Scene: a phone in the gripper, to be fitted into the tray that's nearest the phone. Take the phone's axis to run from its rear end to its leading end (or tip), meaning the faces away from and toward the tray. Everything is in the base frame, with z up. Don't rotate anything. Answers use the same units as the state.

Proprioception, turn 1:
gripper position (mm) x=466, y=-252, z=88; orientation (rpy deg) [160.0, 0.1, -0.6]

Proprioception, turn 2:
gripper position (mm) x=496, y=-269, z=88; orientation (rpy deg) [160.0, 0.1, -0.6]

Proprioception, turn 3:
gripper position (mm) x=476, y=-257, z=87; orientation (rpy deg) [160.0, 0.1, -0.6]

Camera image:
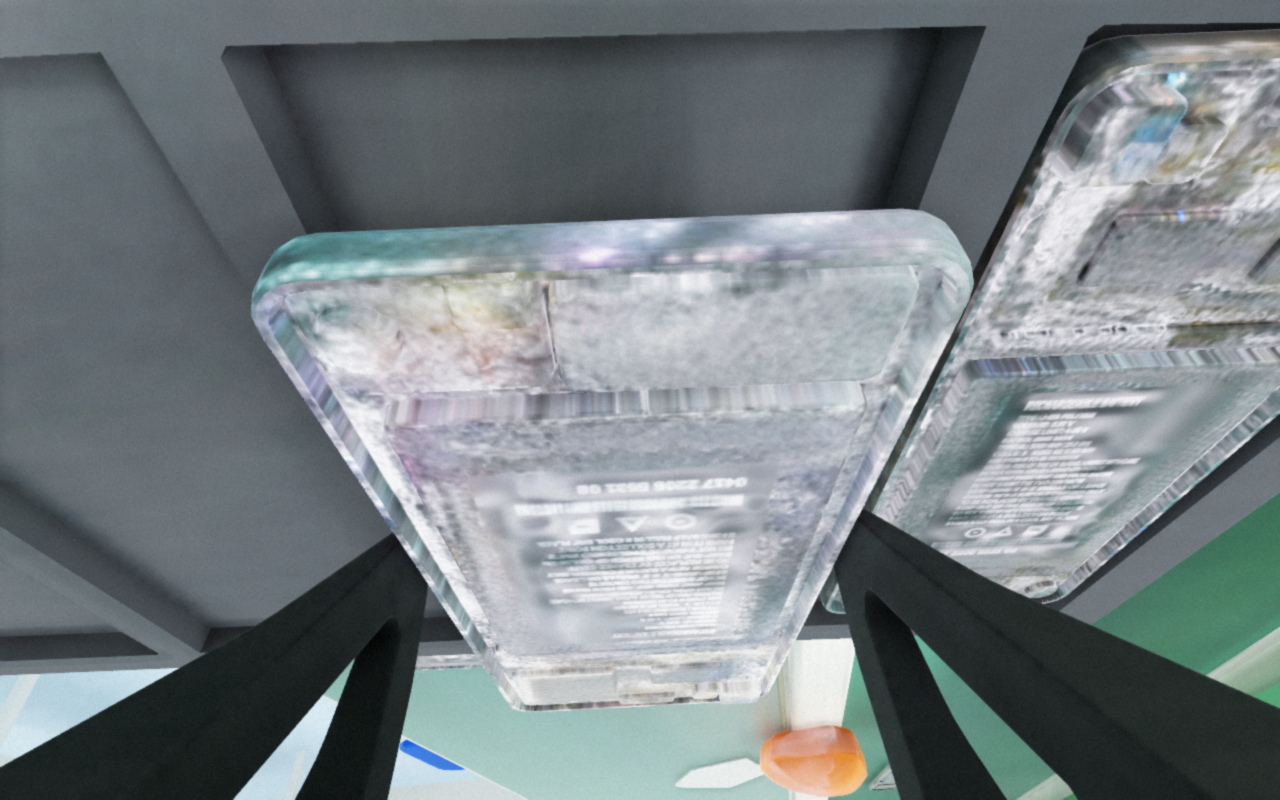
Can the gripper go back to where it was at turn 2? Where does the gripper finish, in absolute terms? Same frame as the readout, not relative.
x=496, y=-269, z=88
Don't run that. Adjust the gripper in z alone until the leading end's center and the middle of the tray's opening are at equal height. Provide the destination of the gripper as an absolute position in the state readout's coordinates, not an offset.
x=476, y=-257, z=69
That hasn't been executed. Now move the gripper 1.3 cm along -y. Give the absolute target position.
x=476, y=-270, z=87
